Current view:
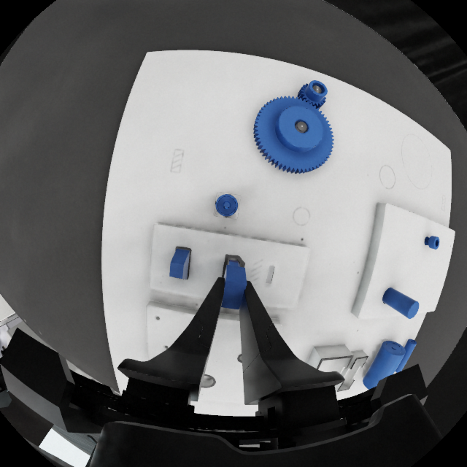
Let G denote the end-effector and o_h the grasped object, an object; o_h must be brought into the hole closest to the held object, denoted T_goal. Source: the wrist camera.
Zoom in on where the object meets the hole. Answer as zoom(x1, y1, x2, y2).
zoom(180, 230, 280, 330)
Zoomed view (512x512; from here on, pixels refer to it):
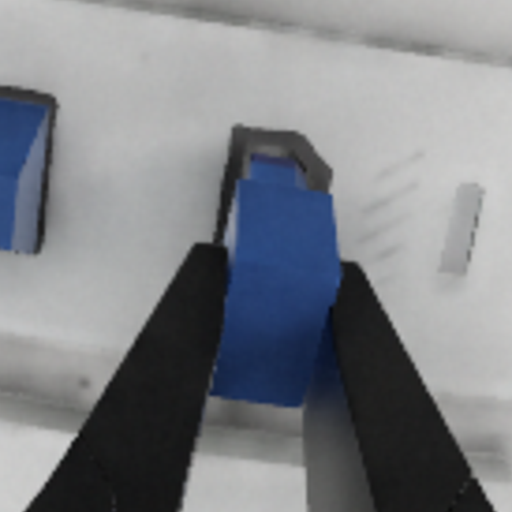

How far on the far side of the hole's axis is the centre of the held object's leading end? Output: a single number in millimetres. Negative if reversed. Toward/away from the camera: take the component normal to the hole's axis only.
-1.6

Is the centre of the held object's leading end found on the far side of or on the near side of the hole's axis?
near side

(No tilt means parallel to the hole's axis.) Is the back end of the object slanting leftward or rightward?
It slants leftward.

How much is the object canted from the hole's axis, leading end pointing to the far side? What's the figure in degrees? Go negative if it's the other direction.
-17
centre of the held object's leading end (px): [267, 208]
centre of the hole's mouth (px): [271, 211]
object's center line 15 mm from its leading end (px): [268, 276]
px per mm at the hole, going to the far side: 6.8
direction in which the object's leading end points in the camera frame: [-0.01, -0.40, 0.92]
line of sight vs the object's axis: 34°
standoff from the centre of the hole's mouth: 3.6 mm
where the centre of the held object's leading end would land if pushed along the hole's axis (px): [267, 200]
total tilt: 17°
